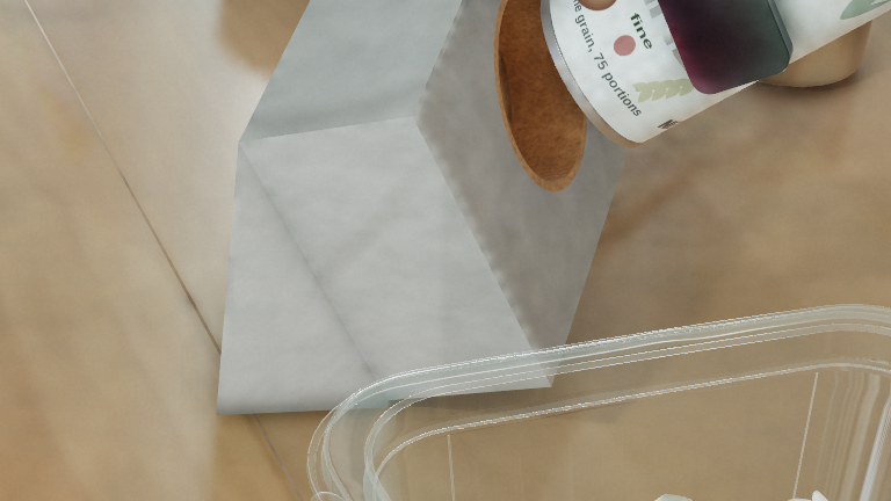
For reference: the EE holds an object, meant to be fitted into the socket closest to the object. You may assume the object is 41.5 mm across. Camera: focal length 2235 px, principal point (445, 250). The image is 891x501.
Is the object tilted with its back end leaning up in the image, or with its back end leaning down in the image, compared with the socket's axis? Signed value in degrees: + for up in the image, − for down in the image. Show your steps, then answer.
Leading end at (593, 67)
10 mm back along its center line: (629, 46)
If it were straight, that would be at (634, 60)
The difference has a component of 14.8 px up in the image
At about 4.47 px/mm, that's 14.8 / 4.47 = 3.3 mm
Its back end leans asin(3.3 / 10) = 19° that way, so its leading end points down in the image
Answer: 19
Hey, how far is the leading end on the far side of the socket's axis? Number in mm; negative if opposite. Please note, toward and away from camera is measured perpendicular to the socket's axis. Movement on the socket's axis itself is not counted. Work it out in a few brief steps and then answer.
Leading end at (593, 67), socket at (542, 82)
Gap along the axis ≈ 11.5 mm
Pushed straight in, it lands at (547, 74)
Its miss has a component of 5.8 px away from the camera
Scale that way ≈ 1.78 px/mm
Offset = 5.8 / 1.78 = 3.3 mm
Answer: 3.3
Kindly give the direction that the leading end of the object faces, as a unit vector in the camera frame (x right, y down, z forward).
[-0.79, 0.42, 0.45]
